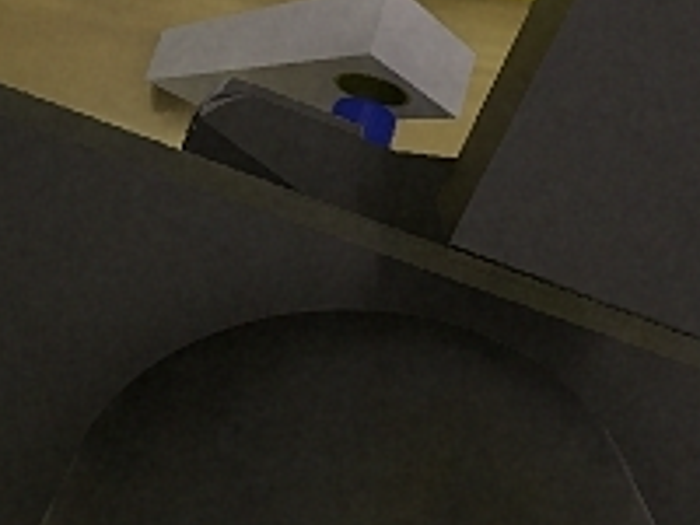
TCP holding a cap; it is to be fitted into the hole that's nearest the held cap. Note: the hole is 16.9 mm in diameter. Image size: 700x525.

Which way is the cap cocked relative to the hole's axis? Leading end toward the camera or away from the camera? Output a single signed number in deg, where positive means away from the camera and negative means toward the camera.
3

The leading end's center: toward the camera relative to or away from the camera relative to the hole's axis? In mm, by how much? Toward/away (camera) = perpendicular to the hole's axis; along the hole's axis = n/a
Can't tell exactly from this view: probably between 2.0 mm away and 12.0 mm away. A closer look or another angle would help.
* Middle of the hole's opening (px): (372, 90)
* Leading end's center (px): (365, 111)
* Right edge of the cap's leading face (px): (397, 120)
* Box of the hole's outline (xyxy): [337, 74, 407, 105]
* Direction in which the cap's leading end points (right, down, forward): [0.27, -0.92, 0.28]
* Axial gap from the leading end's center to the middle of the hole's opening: 4.0 mm
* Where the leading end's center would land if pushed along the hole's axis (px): (369, 96)
